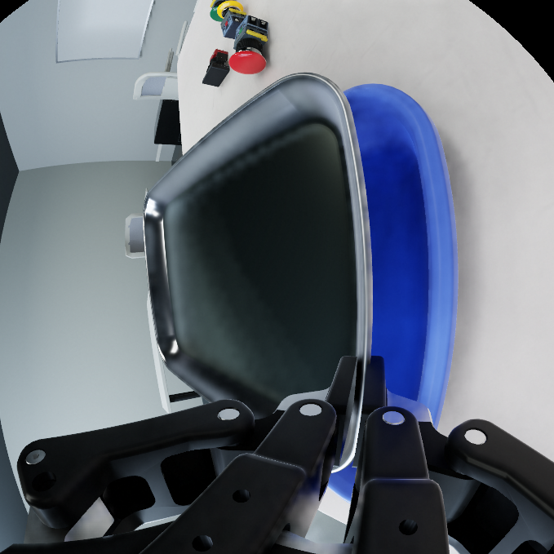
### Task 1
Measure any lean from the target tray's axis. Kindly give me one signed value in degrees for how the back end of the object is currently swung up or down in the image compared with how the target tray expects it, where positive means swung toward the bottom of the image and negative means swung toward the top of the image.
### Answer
+4°

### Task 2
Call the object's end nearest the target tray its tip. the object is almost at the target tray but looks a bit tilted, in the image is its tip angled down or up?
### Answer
its tip is angled up.

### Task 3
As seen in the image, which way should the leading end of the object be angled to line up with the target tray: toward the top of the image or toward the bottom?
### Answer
bottom

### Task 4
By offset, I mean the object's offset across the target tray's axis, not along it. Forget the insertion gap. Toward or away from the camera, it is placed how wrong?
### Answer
Too much toward the camera

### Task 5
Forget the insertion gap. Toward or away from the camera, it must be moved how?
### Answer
Away from the camera

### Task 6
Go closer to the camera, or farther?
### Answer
Farther.

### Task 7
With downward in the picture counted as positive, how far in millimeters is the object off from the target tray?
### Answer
-16.7 mm

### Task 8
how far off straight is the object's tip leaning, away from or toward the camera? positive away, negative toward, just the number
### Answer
+11°

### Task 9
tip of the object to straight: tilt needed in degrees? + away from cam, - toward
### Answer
-11°

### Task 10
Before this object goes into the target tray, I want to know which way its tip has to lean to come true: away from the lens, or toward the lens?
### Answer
Toward the lens
